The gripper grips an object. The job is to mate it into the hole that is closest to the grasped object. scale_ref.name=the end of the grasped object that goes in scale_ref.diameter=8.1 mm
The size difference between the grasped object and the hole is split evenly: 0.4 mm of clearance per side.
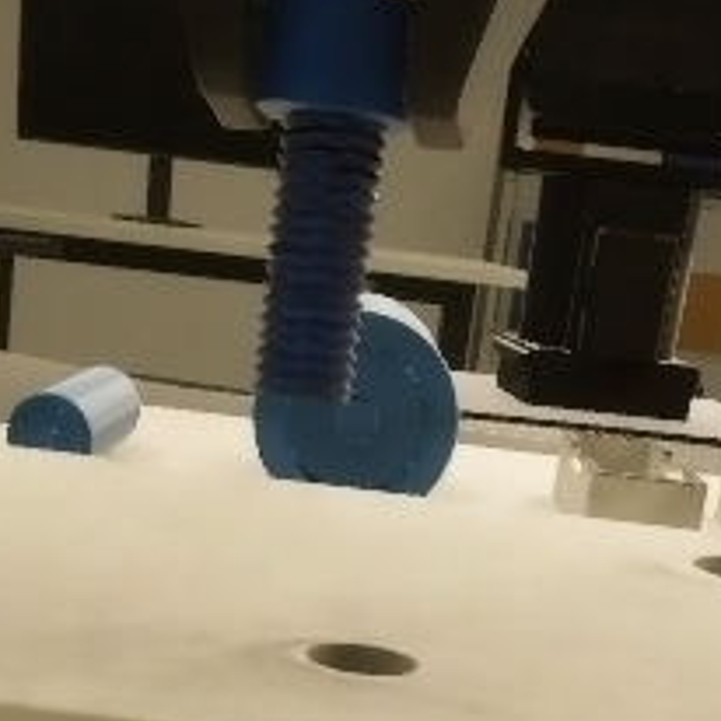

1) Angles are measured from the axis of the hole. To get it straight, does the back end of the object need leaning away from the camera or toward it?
Toward the camera

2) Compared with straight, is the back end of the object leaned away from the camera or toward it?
Away from the camera

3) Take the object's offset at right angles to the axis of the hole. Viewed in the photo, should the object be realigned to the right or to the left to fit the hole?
Right

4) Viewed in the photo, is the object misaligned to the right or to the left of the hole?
Left

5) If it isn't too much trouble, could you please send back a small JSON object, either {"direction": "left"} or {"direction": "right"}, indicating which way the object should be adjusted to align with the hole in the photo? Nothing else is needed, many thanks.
{"direction": "right"}

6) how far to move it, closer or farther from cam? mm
closer, 8.1 mm

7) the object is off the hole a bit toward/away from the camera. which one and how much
away, 8.1 mm

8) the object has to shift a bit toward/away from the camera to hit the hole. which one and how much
toward, 8.1 mm
